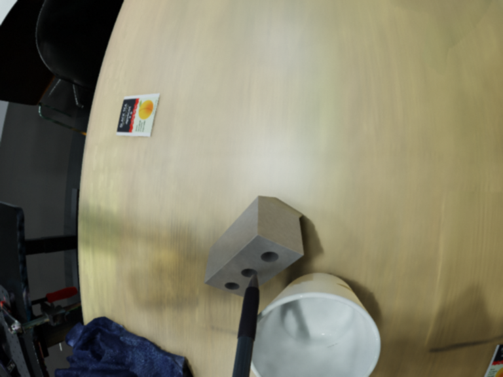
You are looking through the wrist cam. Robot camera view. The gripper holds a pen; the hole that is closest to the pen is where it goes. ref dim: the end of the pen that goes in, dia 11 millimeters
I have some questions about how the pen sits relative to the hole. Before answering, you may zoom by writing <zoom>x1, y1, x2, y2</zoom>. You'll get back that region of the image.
<zoom>210, 220, 310, 320</zoom>
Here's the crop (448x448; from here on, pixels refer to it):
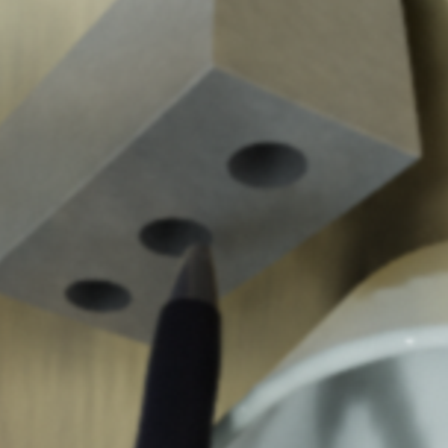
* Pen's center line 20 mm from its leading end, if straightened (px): x=196, y=356
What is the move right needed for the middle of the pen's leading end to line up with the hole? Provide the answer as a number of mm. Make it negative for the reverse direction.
-4.0
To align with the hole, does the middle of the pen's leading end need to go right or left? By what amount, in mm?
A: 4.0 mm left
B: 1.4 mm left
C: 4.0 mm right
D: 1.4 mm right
A
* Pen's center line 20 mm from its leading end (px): x=186, y=346
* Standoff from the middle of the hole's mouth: 1.3 mm
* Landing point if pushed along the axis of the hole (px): x=199, y=244
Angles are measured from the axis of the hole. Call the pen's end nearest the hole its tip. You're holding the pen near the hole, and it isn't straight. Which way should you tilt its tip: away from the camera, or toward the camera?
toward
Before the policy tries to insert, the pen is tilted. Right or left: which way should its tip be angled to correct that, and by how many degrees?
Left, 5 degrees
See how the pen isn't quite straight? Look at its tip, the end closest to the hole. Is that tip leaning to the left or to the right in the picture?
Right
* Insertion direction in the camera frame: [0.03, -0.63, 0.78]
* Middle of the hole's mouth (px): x=175, y=237
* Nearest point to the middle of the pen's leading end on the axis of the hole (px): x=175, y=244
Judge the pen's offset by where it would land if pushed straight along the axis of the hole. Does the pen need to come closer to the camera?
Yes.
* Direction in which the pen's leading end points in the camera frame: [0.11, -0.51, 0.86]
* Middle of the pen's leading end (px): x=199, y=250
